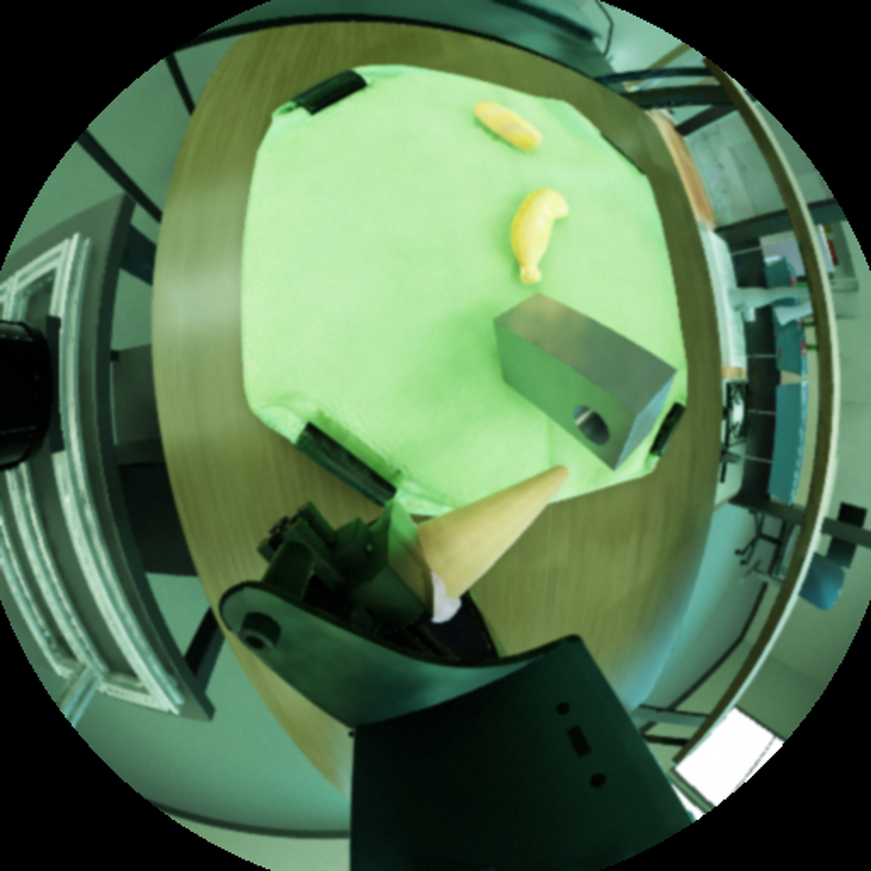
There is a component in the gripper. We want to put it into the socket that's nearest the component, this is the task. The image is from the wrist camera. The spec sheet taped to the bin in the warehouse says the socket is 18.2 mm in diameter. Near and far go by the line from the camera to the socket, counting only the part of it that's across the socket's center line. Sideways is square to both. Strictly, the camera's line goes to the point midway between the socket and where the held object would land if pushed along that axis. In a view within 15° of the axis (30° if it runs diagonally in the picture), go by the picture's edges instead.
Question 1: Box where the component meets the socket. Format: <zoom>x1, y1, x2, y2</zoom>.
<zoom>460, 360, 700, 600</zoom>
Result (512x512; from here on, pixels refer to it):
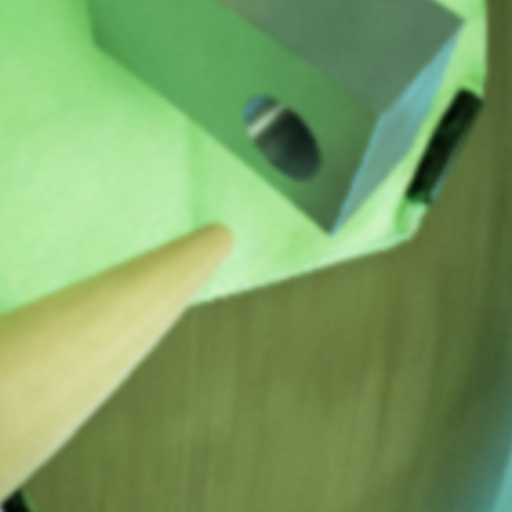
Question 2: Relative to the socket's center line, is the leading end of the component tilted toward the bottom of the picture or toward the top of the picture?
Down
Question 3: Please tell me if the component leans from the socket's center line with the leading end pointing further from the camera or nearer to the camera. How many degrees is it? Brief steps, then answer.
If it were straight, the component would be seen about 67° from end-on
It's seen about 72° from end-on
Its rear end leans 72 - 67 = 5° further from the camera, so its leading end points nearer to the camera
=> Nearer, 5°
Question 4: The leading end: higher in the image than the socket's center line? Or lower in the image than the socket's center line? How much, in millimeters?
Lower, 5.5 mm
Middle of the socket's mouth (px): [281, 139]
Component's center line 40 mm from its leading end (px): [29, 375]
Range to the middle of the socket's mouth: 12.4 cm
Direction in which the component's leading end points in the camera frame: [0.83, -0.55, 0.04]
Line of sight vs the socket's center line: 59°
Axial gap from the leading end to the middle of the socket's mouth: 19.0 mm
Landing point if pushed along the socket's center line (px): [301, 162]
